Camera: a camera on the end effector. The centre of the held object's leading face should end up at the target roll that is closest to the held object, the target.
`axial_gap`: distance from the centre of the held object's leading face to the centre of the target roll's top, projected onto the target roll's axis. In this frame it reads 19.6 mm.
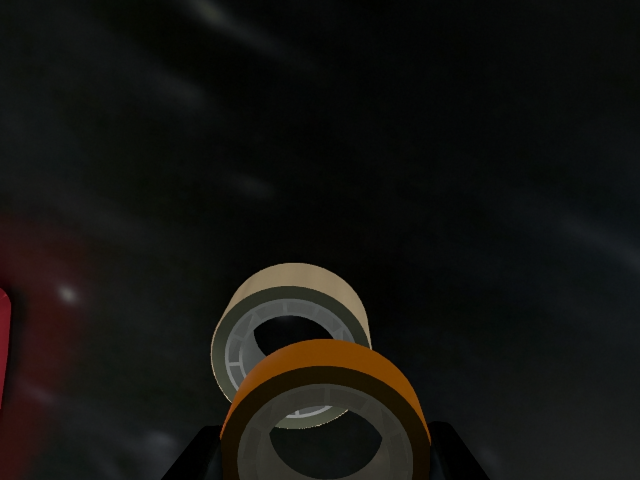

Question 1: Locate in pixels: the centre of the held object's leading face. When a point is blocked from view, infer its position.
(325, 428)
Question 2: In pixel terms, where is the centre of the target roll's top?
(291, 360)
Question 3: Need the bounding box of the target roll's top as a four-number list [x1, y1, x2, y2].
[210, 284, 373, 430]
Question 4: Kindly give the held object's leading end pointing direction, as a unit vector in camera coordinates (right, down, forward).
[0.03, -0.19, 0.98]
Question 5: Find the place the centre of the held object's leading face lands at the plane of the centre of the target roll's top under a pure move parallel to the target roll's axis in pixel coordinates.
(327, 379)
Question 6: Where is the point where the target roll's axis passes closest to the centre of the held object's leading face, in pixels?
(283, 406)
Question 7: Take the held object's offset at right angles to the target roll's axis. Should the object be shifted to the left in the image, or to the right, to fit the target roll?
It should be shifted to the left.
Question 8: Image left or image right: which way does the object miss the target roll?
Image right
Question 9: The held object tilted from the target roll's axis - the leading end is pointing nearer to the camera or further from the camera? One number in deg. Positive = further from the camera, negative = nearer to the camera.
5
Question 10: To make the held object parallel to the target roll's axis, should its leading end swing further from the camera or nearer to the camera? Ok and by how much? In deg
5° nearer
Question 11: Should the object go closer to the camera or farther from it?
Closer
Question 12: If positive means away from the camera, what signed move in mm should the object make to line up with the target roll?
-4.5 mm
